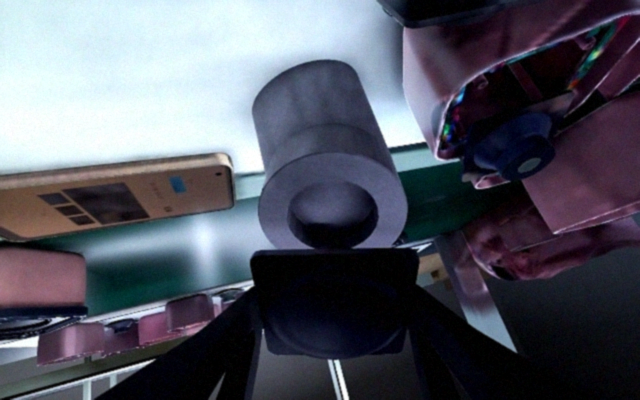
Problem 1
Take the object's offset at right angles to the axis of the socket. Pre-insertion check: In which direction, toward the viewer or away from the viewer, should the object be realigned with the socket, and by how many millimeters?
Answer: Toward the viewer, 2.8 mm
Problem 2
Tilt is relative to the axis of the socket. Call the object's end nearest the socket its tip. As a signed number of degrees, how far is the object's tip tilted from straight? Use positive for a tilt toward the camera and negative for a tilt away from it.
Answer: -4°
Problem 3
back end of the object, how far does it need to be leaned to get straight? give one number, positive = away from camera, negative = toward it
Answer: +4°
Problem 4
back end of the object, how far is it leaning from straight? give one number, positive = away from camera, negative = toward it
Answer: -4°
